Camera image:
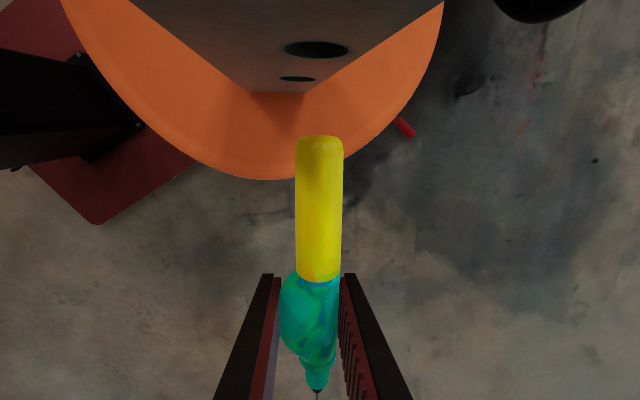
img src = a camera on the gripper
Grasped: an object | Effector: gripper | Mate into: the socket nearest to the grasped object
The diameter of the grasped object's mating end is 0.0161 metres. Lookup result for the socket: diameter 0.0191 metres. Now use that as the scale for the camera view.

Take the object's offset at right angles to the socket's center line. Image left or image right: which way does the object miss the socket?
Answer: Image right

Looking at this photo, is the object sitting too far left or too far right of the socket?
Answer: It's sitting too far right.

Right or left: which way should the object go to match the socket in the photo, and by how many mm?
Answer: Left, 1.5 mm

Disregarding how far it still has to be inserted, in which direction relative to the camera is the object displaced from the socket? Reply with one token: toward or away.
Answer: toward

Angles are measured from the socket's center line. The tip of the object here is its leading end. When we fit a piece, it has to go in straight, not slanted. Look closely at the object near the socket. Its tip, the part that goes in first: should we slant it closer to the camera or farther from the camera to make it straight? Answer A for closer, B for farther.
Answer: A
